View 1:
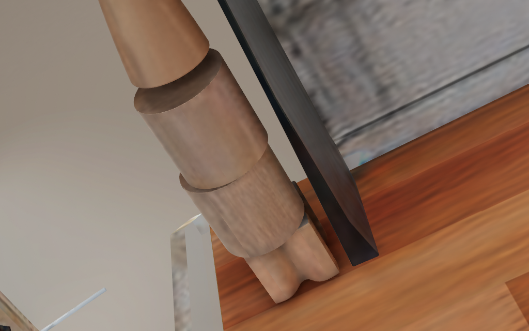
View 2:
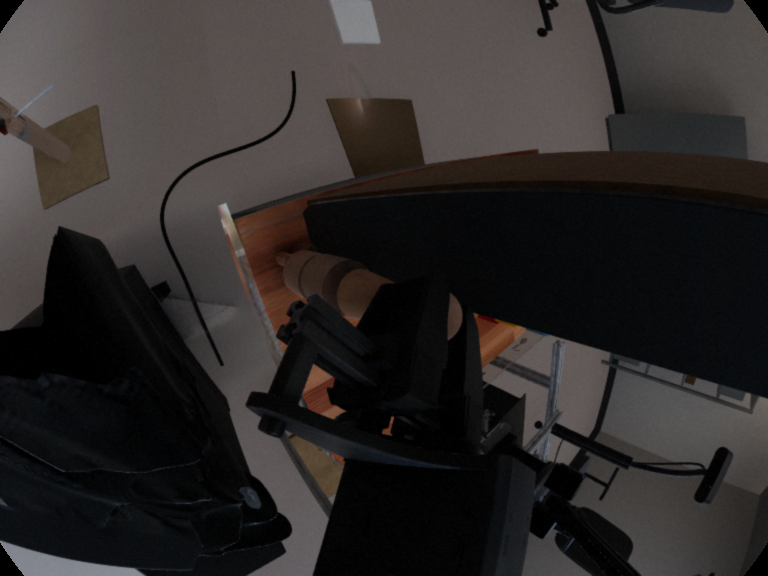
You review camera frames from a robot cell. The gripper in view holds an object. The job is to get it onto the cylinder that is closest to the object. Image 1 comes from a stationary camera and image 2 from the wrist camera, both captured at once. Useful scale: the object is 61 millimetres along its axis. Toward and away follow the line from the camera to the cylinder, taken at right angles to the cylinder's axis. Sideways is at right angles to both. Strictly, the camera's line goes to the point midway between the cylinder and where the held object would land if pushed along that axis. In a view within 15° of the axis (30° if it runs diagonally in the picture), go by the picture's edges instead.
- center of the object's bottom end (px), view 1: [170, 62]
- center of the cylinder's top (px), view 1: [177, 79]
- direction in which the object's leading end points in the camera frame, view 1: [0.38, 0.74, 0.55]
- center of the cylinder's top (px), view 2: [348, 288]
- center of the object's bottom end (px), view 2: [358, 293]
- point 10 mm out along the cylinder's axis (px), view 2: [358, 292]
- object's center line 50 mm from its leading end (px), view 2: [433, 315]
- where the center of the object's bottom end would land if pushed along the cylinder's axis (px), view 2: [351, 291]
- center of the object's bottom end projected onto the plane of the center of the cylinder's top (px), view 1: [182, 80]

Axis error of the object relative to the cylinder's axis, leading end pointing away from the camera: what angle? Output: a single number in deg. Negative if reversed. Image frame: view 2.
-2.0

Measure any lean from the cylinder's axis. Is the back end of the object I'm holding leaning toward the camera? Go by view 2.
No.

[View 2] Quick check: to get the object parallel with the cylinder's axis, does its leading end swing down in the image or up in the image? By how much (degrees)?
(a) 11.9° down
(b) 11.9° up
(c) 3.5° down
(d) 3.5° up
d

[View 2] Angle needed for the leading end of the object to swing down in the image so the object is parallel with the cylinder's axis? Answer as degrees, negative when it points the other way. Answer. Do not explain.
-3.5

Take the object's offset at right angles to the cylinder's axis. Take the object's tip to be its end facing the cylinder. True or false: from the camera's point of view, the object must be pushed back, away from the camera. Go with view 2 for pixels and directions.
False

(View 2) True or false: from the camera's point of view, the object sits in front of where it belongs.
False
